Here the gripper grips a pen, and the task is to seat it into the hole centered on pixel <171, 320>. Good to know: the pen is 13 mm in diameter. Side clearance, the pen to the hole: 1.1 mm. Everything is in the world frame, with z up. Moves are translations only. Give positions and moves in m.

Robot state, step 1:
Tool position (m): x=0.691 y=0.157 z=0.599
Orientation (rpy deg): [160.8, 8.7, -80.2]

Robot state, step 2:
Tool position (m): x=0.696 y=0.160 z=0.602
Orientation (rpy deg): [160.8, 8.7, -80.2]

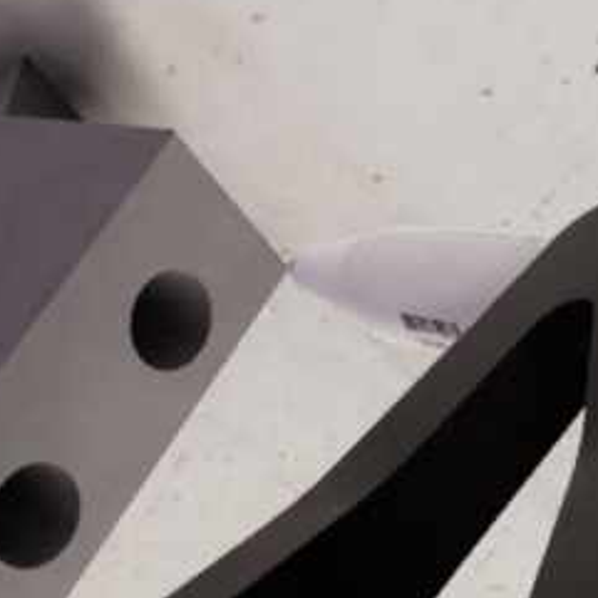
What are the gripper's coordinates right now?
x=0.696 y=0.160 z=0.602
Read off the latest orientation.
[160.8, 8.7, -80.2]
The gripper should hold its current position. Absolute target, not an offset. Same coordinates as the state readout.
x=0.696 y=0.160 z=0.602
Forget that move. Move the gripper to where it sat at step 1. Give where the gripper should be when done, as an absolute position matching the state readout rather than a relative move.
x=0.691 y=0.157 z=0.599
